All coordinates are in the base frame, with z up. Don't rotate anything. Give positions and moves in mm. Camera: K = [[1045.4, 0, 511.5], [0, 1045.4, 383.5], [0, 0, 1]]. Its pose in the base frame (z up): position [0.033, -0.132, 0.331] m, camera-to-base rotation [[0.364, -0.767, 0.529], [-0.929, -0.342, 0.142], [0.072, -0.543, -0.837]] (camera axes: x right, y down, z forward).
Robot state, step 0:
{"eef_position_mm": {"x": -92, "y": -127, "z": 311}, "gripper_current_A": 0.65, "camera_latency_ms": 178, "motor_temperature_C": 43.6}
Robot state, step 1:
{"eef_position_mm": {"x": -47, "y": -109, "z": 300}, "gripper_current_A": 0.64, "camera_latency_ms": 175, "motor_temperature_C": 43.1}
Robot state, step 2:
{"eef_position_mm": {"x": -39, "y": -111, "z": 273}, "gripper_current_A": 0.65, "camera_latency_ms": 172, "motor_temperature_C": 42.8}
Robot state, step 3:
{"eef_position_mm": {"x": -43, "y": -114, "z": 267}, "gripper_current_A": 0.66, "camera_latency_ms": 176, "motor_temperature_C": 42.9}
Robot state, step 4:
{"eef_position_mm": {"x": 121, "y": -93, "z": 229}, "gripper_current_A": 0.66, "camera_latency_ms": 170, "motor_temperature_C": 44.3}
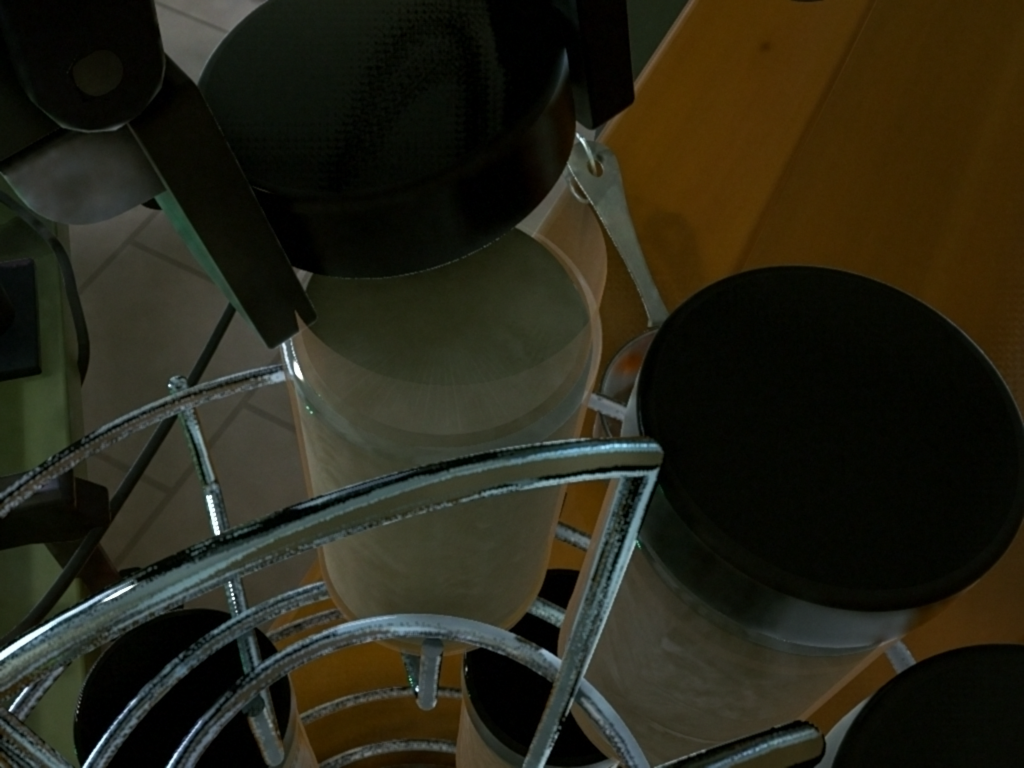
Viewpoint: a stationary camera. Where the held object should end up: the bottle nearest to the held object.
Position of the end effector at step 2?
{"x": -39, "y": -111, "z": 273}
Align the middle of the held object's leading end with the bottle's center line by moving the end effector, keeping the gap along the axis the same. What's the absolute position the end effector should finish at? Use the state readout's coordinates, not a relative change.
{"x": 110, "y": -104, "z": 229}
